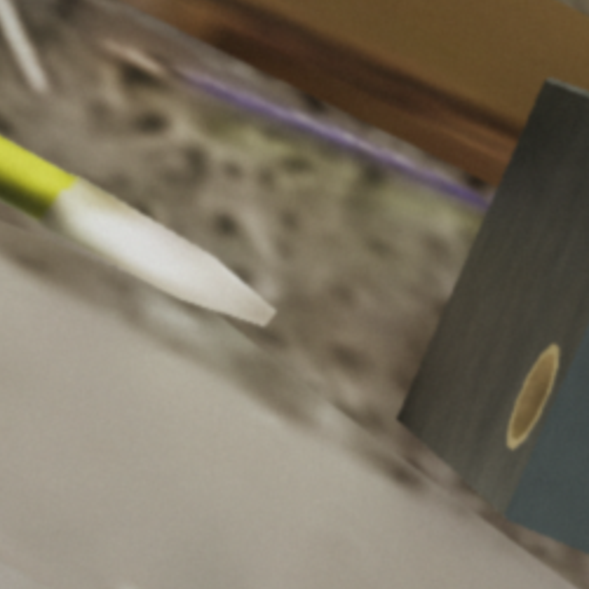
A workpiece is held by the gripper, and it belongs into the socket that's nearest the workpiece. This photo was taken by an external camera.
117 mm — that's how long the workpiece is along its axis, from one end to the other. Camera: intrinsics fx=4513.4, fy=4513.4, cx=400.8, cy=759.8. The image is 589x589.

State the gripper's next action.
Tilt the workpiece's tail end 5.9° toward the bottom of the picture and 4.3° nearer to the camera, pivoting on its leading end. Shift the workpiece 0.31 cm toward the top of the picture and 0.38 cm nearer to the camera. Then slide it straight in.
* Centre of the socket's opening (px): (533, 396)
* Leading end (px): (271, 318)
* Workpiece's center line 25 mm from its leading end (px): (49, 195)
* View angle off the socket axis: 76.6°
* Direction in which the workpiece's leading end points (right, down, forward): [0.87, 0.47, 0.17]
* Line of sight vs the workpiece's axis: 84.4°
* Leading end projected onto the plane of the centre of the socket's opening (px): (512, 421)
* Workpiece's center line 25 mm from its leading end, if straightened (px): (39, 219)
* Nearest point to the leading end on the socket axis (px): (289, 292)
